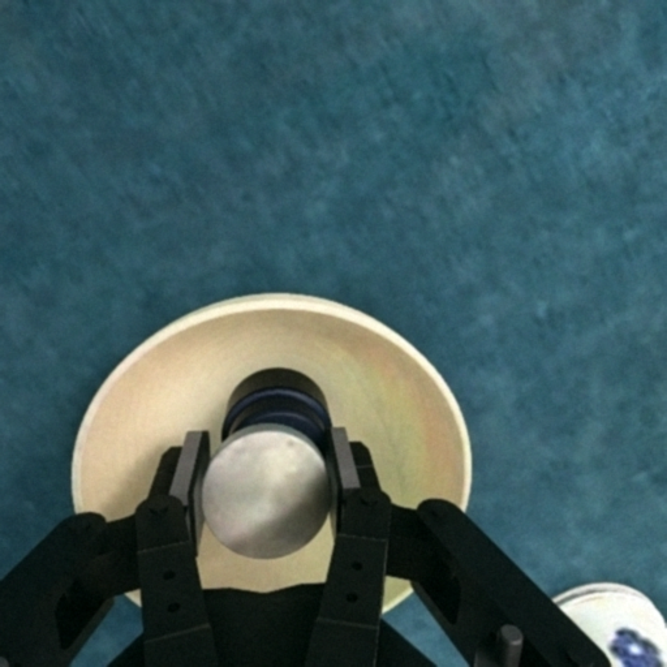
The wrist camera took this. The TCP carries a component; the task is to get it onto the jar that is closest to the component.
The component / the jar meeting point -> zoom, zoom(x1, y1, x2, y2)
zoom(170, 340, 380, 550)
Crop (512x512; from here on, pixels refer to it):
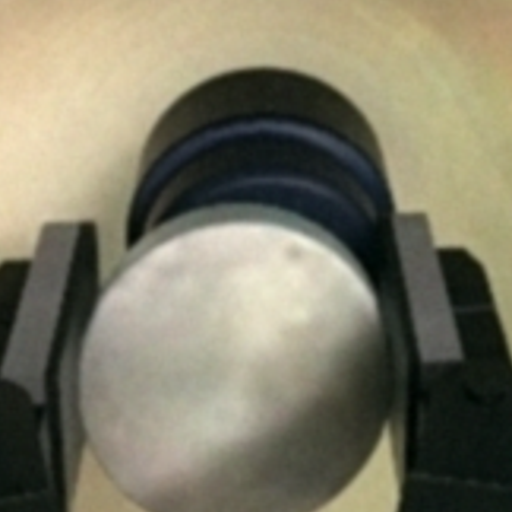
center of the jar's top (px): (263, 284)
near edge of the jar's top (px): (264, 172)
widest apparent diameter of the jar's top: 245 px
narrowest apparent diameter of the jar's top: 213 px
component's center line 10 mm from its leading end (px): (237, 374)
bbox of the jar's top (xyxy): [140, 174, 385, 389]
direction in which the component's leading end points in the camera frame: [-0.10, -0.05, 0.99]
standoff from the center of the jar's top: 7.5 mm
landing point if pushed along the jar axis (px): (238, 319)

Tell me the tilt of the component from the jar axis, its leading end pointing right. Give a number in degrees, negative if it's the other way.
0

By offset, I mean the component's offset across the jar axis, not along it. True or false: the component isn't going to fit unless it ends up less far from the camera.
True

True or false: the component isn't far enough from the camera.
False

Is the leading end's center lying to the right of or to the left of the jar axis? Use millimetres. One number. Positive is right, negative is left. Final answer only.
-3.4

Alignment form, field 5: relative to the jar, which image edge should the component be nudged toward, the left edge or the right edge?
Right edge

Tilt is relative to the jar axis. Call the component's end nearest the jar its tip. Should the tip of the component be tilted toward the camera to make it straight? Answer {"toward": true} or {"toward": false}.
{"toward": true}

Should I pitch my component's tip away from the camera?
No.
